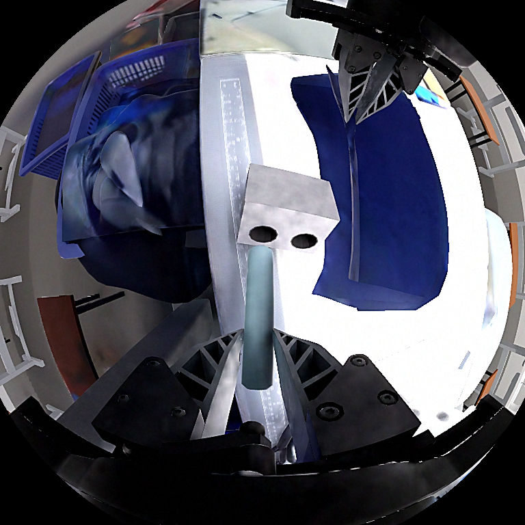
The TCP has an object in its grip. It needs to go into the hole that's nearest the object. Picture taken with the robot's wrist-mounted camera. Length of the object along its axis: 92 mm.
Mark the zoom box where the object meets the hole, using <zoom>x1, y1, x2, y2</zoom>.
<zoom>190, 200, 340, 350</zoom>
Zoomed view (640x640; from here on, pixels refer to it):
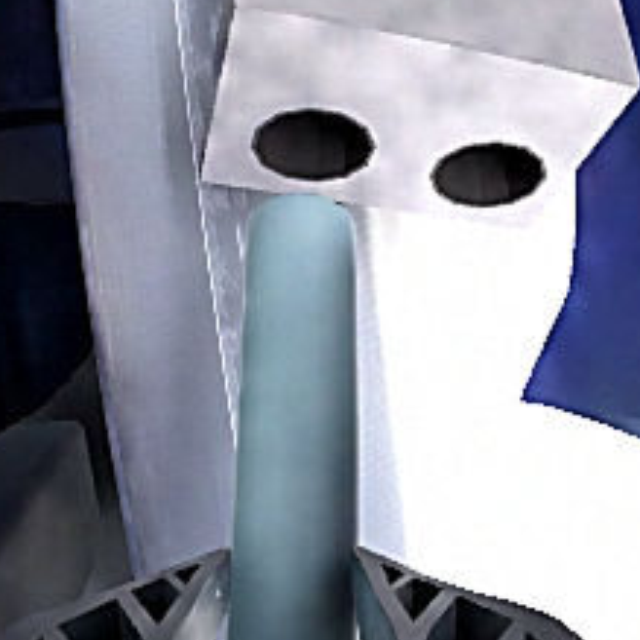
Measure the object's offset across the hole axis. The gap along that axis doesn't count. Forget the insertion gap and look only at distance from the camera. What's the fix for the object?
Move it toward the camera.
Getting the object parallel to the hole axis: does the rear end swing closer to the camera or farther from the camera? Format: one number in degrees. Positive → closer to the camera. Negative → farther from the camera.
0
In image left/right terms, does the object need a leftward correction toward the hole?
No
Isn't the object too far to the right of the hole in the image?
No
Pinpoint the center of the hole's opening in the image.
(313,147)
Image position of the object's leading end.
(301,211)
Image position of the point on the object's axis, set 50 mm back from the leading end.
(293,508)
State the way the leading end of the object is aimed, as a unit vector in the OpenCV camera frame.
[0.02, -0.87, 0.50]
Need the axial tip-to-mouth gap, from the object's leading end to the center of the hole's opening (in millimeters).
12 mm
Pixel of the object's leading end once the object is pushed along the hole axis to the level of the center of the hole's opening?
(304,152)
